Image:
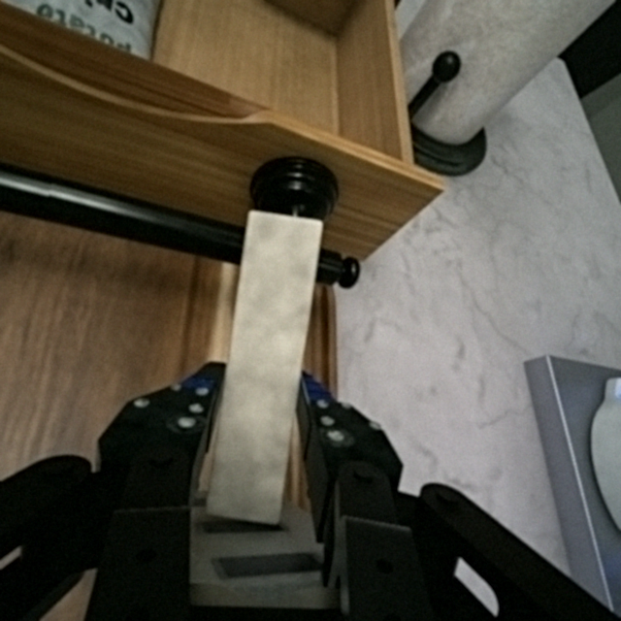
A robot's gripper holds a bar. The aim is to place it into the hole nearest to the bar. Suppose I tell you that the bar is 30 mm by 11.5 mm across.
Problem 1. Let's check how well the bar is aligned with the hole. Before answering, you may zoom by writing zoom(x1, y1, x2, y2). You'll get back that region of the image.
zoom(130, 250, 450, 570)
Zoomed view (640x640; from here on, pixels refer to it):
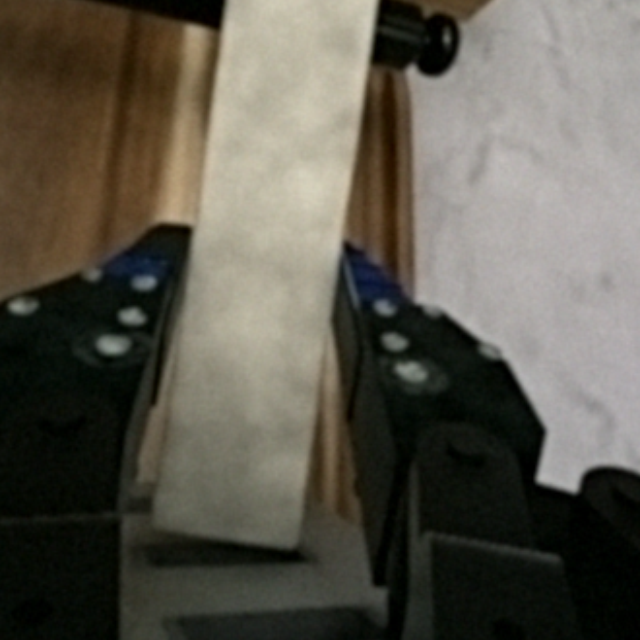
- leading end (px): [226, 527]
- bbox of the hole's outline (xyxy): [138, 541, 311, 568]
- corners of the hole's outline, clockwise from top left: [138, 544], [288, 541], [311, 562], [150, 568]
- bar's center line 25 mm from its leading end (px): [244, 408]
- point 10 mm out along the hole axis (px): [231, 500]
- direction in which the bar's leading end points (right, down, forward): [-0.15, 0.99, 0.00]
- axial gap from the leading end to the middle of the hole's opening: 4.9 mm
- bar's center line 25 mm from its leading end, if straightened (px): [242, 400]
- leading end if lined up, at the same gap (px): [228, 527]
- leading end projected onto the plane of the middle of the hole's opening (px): [223, 553]

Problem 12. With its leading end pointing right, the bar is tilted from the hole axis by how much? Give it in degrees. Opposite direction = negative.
-1.2

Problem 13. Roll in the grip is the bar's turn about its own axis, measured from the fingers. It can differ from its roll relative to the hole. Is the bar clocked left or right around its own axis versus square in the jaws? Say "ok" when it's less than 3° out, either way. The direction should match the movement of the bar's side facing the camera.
left

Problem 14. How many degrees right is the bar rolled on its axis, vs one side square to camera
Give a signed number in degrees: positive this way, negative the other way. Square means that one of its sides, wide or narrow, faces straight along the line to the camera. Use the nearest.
-5.2

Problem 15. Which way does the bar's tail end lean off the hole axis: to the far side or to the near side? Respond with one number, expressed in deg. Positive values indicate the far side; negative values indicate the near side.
-14.2

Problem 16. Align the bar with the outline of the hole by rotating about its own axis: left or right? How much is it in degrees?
22.4° right

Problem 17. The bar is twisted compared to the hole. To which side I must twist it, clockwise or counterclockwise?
Counterclockwise
